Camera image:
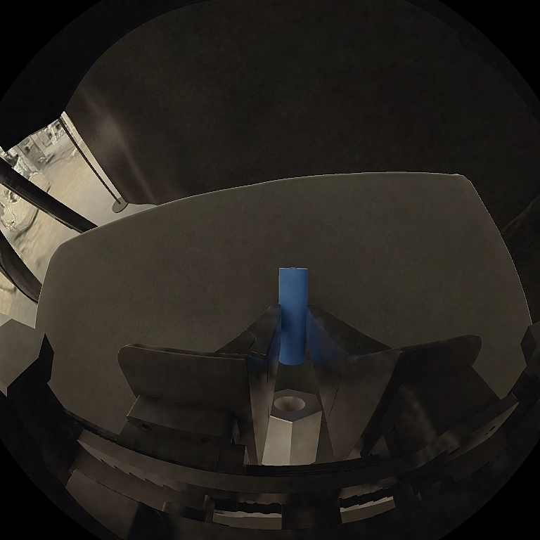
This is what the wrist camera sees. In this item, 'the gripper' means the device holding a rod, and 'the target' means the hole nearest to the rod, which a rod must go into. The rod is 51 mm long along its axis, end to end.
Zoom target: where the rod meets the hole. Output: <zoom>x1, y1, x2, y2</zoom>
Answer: <zoom>180, 270, 380, 470</zoom>
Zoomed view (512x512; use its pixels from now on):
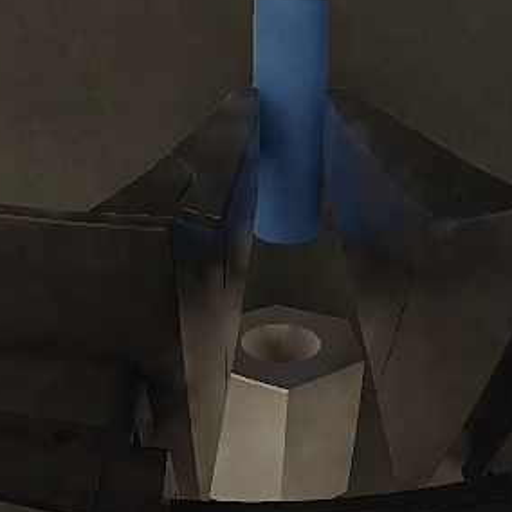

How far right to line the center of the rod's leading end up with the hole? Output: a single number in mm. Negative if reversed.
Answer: -0.2

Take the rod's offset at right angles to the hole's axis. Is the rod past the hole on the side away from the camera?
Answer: Yes

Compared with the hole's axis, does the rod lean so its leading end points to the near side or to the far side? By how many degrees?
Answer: 6 degrees to the far side
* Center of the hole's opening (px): [281, 342]
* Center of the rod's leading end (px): [286, 233]
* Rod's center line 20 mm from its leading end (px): [289, 145]
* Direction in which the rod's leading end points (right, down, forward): [0.00, 1.00, 0.05]

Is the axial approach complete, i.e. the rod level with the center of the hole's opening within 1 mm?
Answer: No
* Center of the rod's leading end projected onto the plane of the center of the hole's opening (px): [283, 321]
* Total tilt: 6 degrees
